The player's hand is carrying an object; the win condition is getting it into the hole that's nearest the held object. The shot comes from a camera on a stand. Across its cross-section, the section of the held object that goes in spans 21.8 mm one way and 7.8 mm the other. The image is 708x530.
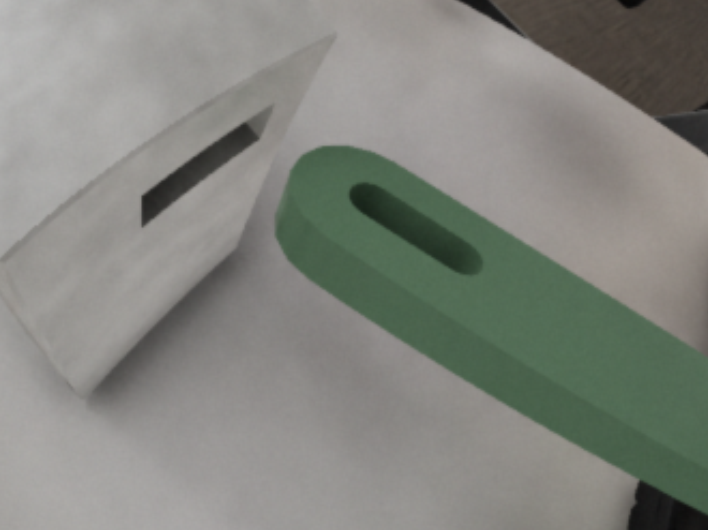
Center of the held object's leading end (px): (293, 177)
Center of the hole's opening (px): (207, 162)
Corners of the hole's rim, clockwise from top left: (141, 195), (276, 101), (260, 138), (140, 229)
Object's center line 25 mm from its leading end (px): (449, 276)
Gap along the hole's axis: 10.3 mm
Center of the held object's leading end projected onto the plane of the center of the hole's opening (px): (246, 124)

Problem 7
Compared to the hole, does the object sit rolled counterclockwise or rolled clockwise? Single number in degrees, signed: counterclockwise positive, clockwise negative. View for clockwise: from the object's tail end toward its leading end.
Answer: -17

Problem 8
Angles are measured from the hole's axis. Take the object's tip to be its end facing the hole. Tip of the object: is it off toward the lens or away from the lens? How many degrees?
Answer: Away from the lens, 6°

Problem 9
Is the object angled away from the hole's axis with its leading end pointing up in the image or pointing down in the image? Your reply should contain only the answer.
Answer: Down

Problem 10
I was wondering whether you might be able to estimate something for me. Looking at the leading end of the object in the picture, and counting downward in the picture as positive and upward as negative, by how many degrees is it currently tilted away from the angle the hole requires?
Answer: +13°

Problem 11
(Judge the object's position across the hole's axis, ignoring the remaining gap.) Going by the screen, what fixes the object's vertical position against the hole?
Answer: Bring it lower

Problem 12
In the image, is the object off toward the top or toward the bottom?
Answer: Top
